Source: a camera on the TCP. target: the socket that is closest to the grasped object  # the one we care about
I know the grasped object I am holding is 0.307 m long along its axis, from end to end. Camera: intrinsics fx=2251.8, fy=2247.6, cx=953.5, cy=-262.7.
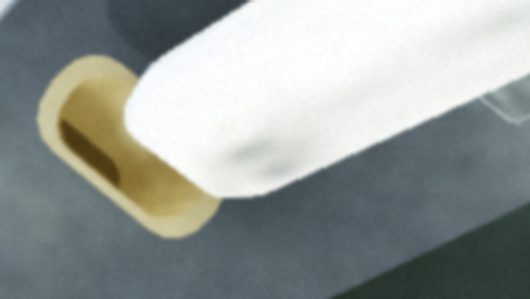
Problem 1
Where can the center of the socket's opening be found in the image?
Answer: (135, 147)

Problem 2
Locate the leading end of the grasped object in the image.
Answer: (184, 141)

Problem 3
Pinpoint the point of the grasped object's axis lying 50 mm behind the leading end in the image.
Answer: (369, 40)

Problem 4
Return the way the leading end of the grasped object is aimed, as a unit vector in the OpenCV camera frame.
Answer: [-0.61, 0.33, 0.72]

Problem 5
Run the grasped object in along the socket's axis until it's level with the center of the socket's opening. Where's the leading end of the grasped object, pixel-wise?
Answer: (136, 148)

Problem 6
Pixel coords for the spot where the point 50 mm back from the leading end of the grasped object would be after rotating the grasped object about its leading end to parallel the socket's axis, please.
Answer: (408, 110)

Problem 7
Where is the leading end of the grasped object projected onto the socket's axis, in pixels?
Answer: (184, 140)

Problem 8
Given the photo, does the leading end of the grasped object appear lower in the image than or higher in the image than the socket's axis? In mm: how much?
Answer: Lower, 0.2 mm

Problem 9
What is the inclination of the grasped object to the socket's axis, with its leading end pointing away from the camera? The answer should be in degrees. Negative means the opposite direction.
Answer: 4

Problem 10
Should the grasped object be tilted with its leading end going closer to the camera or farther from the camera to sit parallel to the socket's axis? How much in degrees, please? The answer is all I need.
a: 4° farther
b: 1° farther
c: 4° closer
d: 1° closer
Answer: c

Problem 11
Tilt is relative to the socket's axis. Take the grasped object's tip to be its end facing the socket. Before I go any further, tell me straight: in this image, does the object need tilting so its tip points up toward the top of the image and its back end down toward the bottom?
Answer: Yes

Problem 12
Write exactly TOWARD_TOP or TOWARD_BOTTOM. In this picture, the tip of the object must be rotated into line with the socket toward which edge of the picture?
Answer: TOWARD_TOP

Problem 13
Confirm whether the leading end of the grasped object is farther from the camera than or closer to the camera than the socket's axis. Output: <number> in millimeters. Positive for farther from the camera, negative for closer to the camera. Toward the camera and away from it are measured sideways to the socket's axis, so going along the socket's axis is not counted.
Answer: 0.1

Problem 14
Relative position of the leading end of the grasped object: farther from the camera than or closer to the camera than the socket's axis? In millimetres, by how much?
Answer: Farther, 0.1 mm

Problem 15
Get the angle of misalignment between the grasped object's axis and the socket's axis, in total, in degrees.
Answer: 9°
